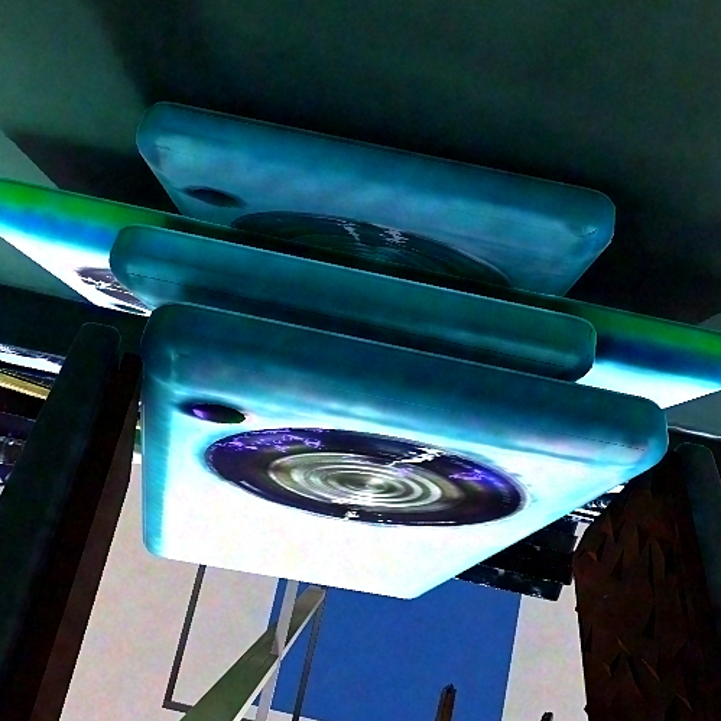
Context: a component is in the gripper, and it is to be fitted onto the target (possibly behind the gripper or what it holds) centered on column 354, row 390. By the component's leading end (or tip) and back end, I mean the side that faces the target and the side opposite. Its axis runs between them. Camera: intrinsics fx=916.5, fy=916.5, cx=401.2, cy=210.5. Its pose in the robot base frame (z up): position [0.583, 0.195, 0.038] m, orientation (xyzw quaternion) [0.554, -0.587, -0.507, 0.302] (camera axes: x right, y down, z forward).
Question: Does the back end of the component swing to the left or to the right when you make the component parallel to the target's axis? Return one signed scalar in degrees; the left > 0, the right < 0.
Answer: 3.9

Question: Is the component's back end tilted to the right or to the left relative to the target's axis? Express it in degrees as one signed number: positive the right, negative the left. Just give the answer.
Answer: 3.9

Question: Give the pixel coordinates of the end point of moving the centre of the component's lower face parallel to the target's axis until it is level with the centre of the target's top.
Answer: x=356, y=385

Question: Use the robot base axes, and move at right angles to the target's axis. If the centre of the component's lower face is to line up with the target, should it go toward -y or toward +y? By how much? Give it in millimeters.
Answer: +y, 2 mm

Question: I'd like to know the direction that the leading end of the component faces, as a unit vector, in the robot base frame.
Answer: [-0.22, 0.13, -0.97]

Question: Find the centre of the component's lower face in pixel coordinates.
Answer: x=335, y=477

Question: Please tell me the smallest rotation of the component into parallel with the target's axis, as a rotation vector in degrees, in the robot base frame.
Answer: [-8, -13, 0]

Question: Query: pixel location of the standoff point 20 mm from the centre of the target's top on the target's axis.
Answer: x=325, y=517

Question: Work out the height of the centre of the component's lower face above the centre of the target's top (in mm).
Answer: 14 mm

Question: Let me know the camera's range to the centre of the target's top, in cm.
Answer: 15.2 cm

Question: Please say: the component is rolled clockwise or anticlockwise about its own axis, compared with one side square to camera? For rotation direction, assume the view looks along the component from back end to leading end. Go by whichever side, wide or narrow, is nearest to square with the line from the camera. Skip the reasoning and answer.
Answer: Clockwise

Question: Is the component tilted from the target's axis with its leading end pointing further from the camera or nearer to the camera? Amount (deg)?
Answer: Further, 14.2 degrees

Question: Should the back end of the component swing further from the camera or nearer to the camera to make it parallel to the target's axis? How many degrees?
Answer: Further, 14.2 degrees

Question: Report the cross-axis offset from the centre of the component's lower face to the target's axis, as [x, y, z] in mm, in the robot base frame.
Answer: [-7.3, 2.2, 0.0]

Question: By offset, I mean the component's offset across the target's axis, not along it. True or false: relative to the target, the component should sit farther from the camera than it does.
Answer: True

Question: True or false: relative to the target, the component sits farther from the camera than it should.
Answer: False

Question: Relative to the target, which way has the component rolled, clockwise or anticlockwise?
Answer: Clockwise

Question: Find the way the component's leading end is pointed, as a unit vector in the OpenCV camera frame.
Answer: [0.12, -0.84, 0.53]

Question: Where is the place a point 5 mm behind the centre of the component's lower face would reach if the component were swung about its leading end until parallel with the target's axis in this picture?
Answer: x=328, y=511

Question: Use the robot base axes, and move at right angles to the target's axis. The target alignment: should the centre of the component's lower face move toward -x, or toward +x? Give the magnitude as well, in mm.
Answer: -x, 7 mm
